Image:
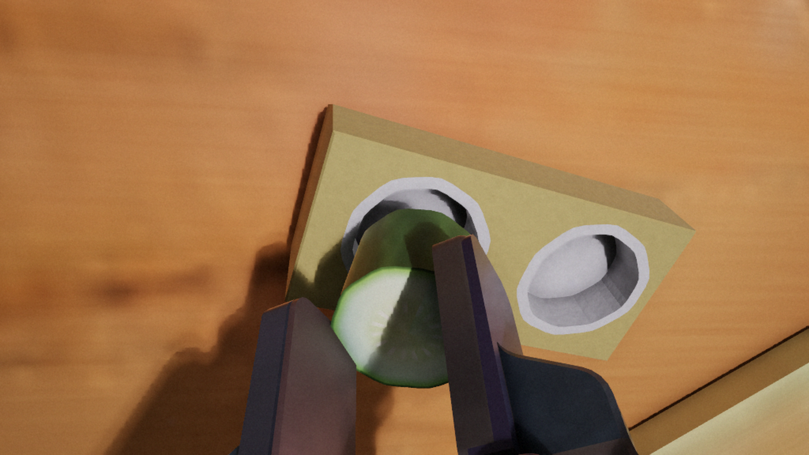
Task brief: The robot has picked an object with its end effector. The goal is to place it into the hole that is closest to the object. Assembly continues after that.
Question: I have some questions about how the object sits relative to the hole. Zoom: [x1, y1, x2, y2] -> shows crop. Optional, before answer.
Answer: [280, 120, 580, 420]
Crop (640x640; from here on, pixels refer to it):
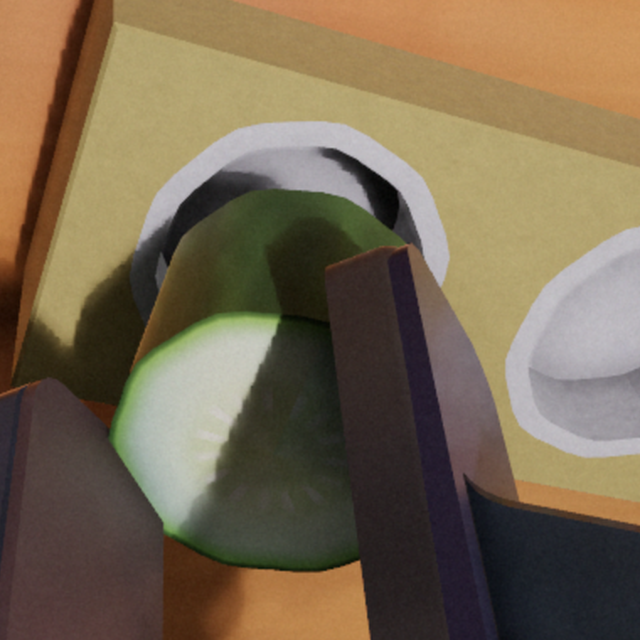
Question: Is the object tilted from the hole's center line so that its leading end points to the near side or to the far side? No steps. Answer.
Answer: Far side
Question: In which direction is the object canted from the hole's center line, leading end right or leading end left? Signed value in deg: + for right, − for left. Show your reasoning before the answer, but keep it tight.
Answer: Leading end at (295, 315)
20 mm back along its center line: (275, 433)
If it were straight, that would be at (325, 437)
The difference has a component of 47.7 px left
At about 10.71 px/mm, that's 47.7 / 10.71 = 4.5 mm
Its back end leans asin(4.5 / 20) = 13° that way, so its leading end points right
=> 13
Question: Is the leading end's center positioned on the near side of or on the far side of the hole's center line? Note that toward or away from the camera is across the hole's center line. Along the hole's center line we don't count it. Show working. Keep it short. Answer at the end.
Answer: Leading end at (295, 315), hole at (290, 267)
Gap along the axis ≈ 13.6 mm
Pushed straight in, it lands at (279, 249)
Its miss has a component of 19.9 px to the near side
Scale that way ≈ 6.99 px/mm
Offset = 19.9 / 6.99 = 2.8 mm
=> Near side
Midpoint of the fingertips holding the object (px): (231, 376)
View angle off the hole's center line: 34°
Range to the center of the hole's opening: 13.4 cm
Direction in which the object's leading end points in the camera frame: [0.12, -0.49, 0.87]
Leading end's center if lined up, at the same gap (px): (307, 333)
